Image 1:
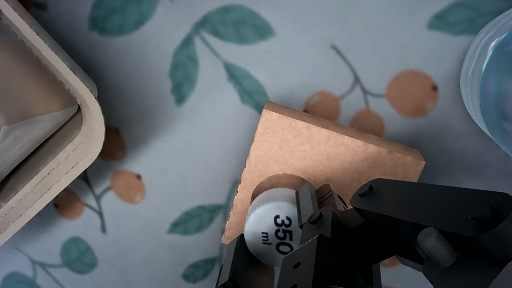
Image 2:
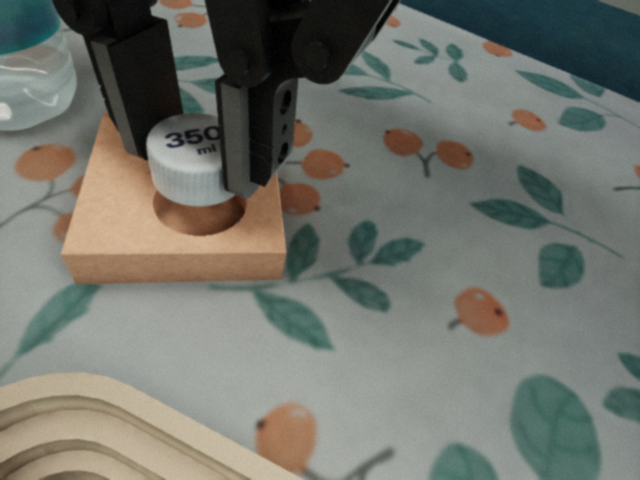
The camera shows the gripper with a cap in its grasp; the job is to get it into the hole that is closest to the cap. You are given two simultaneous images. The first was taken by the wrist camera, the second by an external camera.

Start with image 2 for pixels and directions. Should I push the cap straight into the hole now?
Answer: Yes. It's lined up and straight, so push it straight in.
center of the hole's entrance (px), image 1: (285, 206)
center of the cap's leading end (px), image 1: (282, 219)
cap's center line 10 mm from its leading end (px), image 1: (280, 230)
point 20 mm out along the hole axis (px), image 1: (282, 227)
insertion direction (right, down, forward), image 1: [0.13, -0.31, 0.94]
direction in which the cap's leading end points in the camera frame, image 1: [0.10, -0.30, 0.95]
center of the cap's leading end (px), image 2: (200, 175)
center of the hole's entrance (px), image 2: (201, 200)
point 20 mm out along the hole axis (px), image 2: (198, 157)
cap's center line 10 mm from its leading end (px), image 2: (198, 150)
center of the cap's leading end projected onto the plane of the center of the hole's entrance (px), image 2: (201, 201)
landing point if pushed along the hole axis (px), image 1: (284, 206)
